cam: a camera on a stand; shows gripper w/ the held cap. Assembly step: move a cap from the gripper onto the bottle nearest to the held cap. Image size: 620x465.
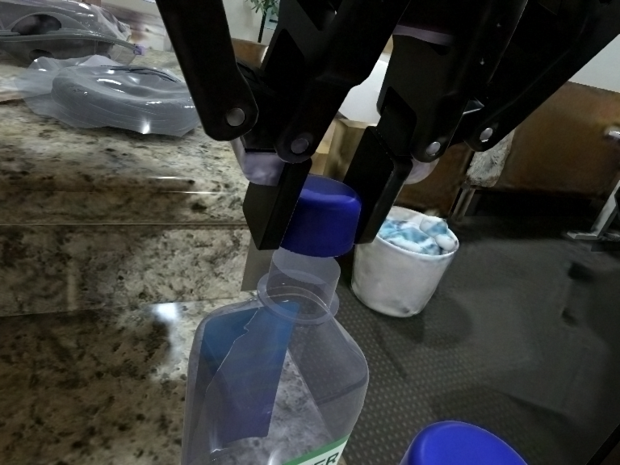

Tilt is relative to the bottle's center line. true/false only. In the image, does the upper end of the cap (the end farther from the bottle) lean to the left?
true
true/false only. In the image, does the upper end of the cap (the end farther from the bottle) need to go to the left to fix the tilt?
false
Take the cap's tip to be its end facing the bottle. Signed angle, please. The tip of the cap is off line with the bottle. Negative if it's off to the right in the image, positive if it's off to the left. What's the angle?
-3°
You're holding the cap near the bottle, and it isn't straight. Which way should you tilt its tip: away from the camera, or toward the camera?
away
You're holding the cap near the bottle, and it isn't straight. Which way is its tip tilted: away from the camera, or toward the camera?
toward
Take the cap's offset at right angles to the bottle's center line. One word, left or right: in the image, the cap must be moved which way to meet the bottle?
right
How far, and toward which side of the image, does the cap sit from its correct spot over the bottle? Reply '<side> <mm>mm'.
left 1.5mm
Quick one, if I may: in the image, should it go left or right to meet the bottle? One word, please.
right
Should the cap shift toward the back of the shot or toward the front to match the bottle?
Toward the back
